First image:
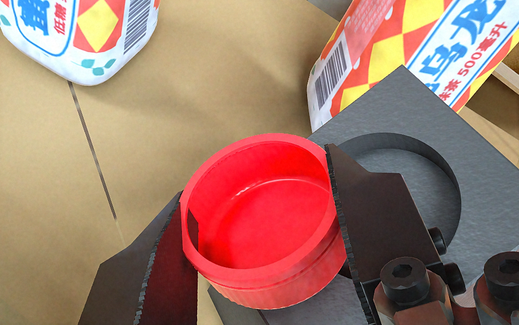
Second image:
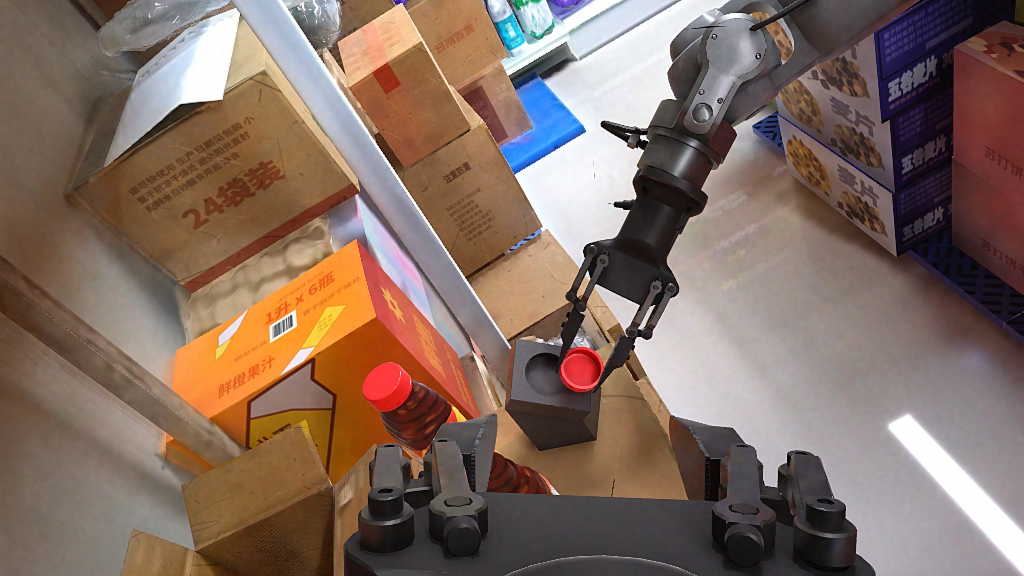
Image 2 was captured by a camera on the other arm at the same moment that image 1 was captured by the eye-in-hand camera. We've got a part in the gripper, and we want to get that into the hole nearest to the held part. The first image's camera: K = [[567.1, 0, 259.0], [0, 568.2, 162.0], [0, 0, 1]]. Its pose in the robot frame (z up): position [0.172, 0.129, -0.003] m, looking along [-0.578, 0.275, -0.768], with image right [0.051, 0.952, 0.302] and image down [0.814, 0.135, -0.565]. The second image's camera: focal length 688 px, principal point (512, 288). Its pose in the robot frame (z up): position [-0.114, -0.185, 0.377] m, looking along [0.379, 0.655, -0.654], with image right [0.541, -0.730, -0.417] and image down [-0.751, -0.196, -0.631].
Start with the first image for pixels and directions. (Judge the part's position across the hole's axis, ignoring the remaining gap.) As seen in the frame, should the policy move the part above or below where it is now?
Above

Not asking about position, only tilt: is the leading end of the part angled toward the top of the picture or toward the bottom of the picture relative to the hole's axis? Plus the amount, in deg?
Down, 11.7 degrees

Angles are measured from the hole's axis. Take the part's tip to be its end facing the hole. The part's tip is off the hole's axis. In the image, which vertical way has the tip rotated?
Down
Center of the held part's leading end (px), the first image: (277, 238)
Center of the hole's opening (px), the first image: (376, 203)
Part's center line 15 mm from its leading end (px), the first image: (258, 206)
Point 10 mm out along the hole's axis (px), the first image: (370, 189)
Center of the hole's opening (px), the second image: (547, 373)
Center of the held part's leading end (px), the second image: (579, 372)
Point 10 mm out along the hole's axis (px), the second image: (550, 370)
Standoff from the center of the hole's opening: 19 mm
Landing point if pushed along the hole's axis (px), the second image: (574, 379)
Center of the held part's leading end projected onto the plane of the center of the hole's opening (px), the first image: (298, 259)
